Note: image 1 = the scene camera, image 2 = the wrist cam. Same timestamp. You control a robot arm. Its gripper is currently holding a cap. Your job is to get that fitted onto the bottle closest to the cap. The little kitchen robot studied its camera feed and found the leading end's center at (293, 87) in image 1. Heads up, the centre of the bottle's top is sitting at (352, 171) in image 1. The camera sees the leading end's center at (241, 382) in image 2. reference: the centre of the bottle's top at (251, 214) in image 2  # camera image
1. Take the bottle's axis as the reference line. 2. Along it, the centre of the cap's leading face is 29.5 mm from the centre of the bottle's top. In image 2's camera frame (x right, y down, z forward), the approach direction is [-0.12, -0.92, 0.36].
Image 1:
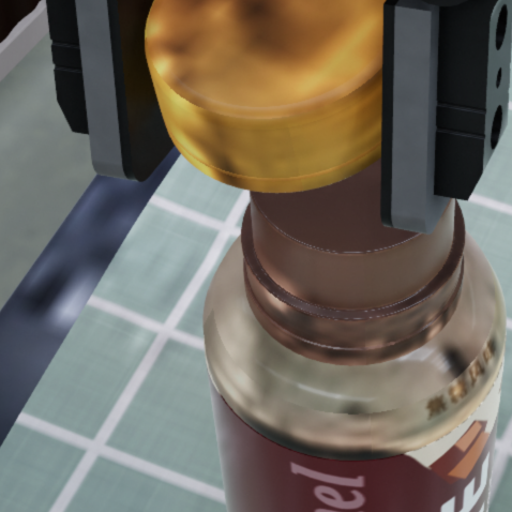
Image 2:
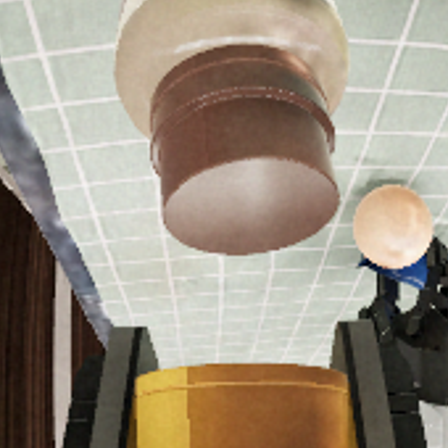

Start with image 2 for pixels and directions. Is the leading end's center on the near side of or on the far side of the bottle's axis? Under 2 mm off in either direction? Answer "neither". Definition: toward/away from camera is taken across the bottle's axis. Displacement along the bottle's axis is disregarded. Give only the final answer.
Far side

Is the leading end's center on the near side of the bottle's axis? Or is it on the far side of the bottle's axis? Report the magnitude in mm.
Far side, 11.2 mm

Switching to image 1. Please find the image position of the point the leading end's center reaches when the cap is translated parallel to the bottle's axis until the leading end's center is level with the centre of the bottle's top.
(297, 213)

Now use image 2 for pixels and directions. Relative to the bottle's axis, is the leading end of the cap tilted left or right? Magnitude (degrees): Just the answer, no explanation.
Right, 6 degrees

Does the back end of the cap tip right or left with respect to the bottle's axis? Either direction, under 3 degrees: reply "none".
Left

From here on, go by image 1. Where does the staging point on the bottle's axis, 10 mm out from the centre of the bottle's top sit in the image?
(352, 130)

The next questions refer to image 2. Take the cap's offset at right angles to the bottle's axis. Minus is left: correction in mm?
5.9 mm

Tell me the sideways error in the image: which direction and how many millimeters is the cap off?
Left, 5.9 mm

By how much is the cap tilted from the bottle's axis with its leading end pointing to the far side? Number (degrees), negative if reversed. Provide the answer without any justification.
-6

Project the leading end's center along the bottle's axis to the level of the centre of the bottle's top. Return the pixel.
(226, 246)

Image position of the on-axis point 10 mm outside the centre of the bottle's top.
(258, 259)

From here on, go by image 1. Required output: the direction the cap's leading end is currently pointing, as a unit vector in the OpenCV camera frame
[0.11, 0.65, 0.75]
